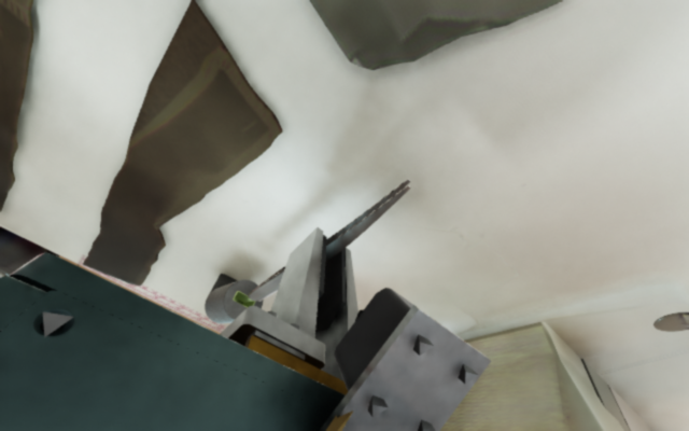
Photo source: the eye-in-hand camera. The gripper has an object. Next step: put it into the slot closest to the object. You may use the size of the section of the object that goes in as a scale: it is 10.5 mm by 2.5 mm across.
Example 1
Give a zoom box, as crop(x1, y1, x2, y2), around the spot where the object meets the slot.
crop(180, 240, 290, 350)
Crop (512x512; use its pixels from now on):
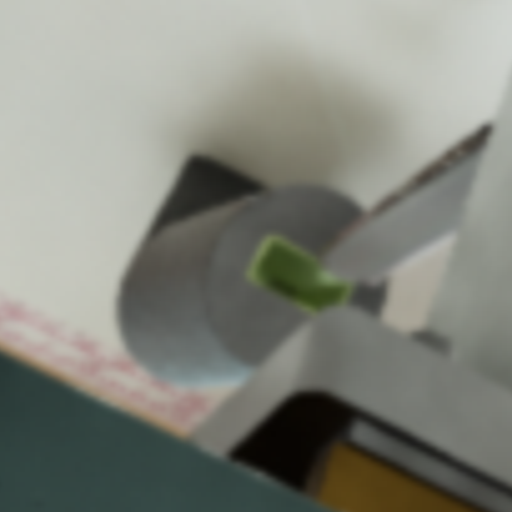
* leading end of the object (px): (333, 275)
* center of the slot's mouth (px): (301, 278)
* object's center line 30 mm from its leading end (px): (432, 207)
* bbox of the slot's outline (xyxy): [250, 237, 350, 319]
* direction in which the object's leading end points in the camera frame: [-0.65, 0.49, 0.59]
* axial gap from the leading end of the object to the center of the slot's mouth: 12.7 mm
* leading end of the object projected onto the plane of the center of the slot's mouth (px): (300, 282)
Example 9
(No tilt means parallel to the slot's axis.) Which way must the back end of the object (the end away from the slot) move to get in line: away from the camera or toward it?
Toward it
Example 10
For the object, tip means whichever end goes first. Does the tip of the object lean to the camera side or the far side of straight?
It leans to the camera side, by 5.4°.
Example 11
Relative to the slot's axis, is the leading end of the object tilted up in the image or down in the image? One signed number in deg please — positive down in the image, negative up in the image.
12.0
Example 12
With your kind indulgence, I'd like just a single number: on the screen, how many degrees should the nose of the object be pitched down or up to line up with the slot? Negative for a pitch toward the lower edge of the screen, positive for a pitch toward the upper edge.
+12.0°
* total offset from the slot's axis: 0.6 mm
